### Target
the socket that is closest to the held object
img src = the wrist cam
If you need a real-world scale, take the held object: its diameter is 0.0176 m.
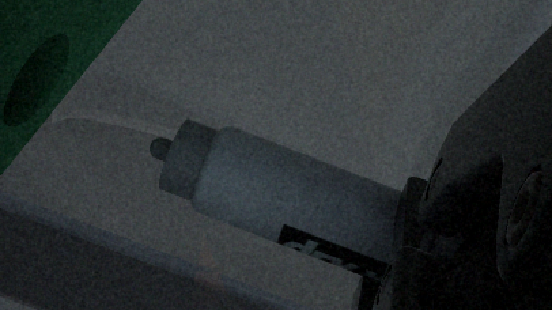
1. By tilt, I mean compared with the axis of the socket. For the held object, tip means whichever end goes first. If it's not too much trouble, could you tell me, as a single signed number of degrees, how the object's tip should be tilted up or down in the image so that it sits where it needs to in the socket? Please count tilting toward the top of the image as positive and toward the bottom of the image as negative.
+8°
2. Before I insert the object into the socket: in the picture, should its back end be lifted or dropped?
Dropped
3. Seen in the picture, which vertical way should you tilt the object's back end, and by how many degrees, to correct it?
Down, 8°
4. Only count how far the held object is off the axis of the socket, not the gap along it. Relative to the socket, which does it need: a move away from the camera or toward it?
away
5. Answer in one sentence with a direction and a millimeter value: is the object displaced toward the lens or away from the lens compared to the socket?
It is displaced 3.3 mm toward the lens.
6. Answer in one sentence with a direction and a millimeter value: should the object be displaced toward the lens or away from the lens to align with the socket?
It should be displaced 3.3 mm away from the lens.
